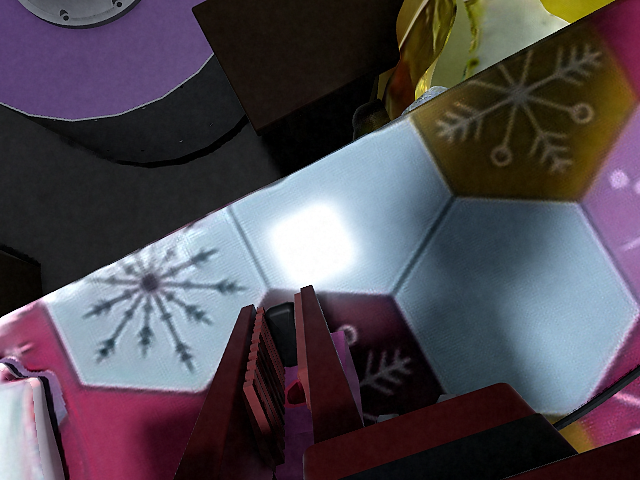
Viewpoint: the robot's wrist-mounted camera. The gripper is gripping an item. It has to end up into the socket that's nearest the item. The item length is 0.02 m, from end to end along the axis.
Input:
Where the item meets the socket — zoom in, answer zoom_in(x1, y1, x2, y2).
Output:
zoom_in(240, 300, 400, 460)
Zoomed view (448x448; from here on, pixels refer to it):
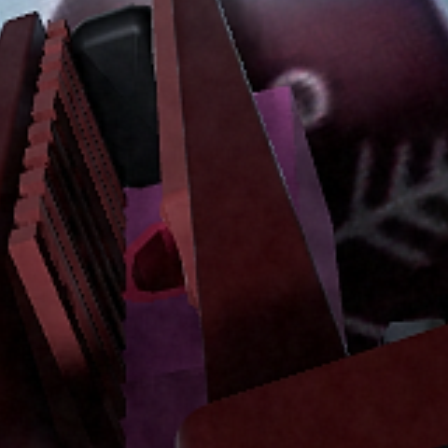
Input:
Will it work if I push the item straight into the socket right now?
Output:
Not yet. Tilt the item's back end 9 degrees to the near side, pivoting on its leading end. Move the item 4 mm to the far side. Then slide it straight in.
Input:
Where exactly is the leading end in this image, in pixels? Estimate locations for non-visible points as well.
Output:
(166, 176)
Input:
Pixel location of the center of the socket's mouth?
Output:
(192, 252)
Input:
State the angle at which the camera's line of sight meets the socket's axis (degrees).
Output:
51 degrees
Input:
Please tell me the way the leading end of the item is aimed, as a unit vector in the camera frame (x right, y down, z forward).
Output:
[0.31, 0.93, 0.20]
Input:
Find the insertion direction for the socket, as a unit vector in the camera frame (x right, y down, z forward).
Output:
[0.27, 0.90, 0.34]
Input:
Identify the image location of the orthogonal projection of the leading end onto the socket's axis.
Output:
(157, 156)
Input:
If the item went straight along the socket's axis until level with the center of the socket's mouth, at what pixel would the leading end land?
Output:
(201, 274)
